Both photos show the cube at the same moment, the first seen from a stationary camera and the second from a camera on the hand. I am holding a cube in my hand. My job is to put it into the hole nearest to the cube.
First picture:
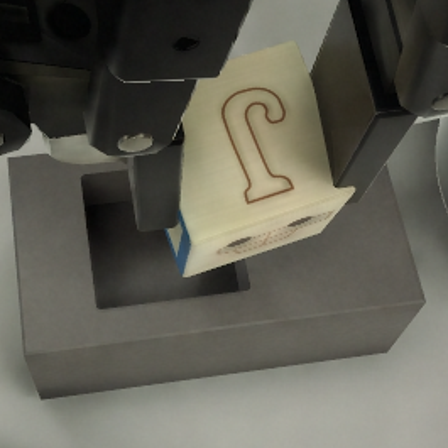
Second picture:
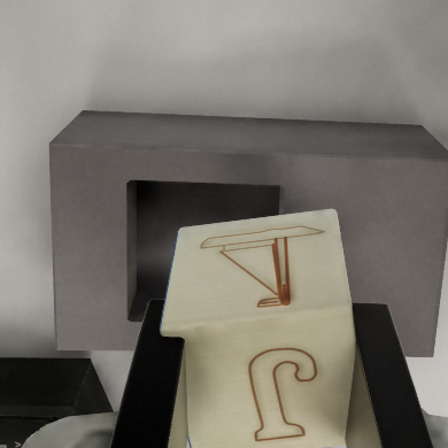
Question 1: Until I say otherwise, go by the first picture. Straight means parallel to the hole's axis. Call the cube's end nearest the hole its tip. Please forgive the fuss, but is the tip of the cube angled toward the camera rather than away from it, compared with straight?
No
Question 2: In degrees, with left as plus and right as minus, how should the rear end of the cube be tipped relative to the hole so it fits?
+2°
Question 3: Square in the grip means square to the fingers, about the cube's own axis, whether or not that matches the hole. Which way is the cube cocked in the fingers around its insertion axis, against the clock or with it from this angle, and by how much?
Against the clock, 10°
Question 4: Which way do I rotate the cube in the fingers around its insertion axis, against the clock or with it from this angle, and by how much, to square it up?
With the clock, 10°
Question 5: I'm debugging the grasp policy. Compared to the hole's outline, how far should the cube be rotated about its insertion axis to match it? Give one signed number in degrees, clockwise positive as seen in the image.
11°
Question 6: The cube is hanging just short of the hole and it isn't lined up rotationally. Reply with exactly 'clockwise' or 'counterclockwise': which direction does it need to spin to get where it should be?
clockwise
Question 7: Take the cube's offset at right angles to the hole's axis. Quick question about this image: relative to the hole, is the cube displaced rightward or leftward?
It's displaced rightward.
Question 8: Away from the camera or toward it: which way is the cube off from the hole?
away
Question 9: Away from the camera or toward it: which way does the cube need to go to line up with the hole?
toward
